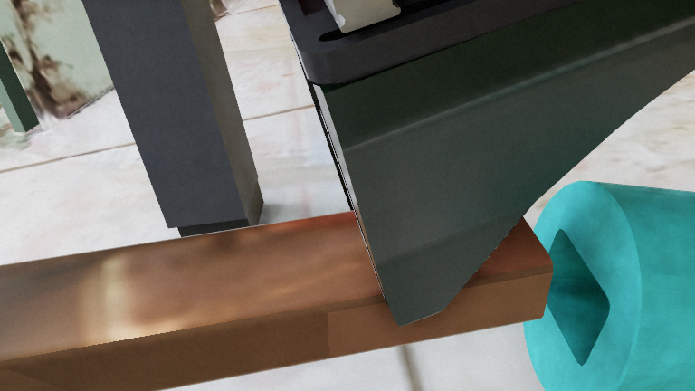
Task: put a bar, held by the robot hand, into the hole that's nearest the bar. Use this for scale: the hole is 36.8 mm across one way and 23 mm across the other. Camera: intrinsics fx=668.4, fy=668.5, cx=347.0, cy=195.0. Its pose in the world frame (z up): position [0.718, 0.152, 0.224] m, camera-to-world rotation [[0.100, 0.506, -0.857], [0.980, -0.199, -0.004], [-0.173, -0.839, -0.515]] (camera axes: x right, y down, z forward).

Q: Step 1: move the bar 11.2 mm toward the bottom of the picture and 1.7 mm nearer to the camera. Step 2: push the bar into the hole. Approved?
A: Not yet. Swing the bar's tail end 13 deg toward the top of the picture and 2 deg nearer to the camera, pivoting on its leading end. Roll it 4 deg anticlockwise, as seen from its tail end. Then make that move, and guide it straight in.

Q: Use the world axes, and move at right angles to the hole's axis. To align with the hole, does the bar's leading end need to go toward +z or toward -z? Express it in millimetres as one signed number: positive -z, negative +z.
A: 7.7

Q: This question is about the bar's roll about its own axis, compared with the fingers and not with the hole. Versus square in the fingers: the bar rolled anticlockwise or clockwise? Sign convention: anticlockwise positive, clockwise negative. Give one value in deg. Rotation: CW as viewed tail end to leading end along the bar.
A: -1

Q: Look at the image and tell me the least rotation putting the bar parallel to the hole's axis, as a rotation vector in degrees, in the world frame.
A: [-12, -2, -6]

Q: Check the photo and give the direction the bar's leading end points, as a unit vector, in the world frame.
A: [-0.10, 0.99, -0.13]

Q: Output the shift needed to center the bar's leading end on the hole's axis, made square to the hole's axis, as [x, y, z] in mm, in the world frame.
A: [7.8, -2.7, -7.7]

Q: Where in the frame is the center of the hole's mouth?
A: (570, 293)

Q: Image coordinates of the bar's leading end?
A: (520, 250)

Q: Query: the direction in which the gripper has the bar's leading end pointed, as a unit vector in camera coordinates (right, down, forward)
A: [0.98, -0.14, 0.15]

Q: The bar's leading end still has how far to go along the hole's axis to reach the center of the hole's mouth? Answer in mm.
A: 14.9 mm

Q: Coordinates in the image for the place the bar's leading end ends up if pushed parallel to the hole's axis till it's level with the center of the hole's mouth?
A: (569, 254)
